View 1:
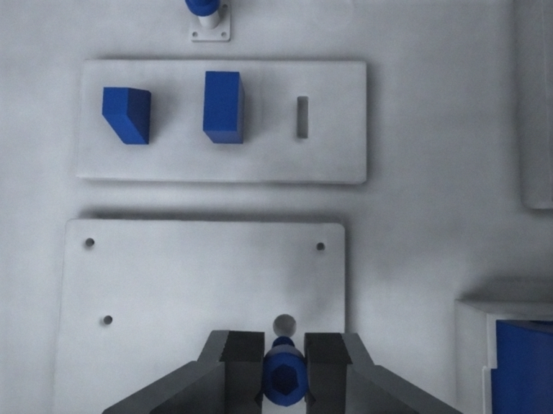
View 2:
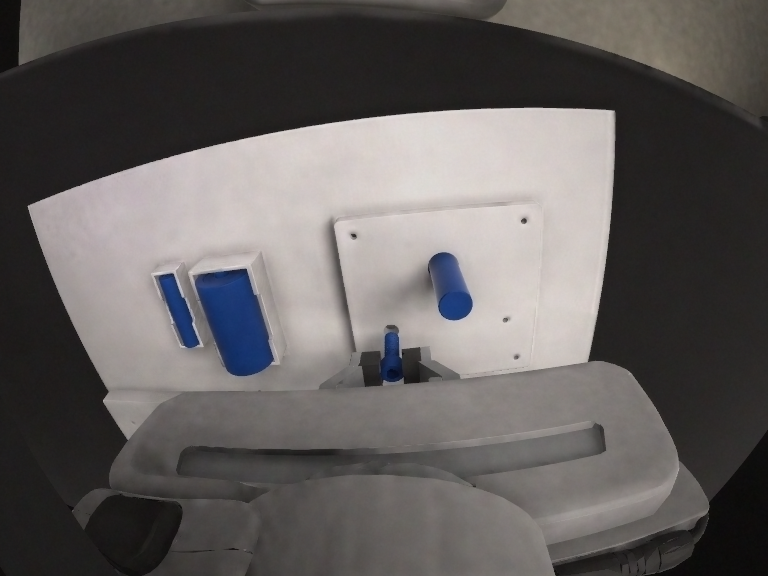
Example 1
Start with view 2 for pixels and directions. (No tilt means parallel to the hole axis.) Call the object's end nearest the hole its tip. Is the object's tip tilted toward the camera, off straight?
Yes.
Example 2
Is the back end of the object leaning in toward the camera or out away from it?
away
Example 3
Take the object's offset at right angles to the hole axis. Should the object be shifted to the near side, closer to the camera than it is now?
No
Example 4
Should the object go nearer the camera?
No
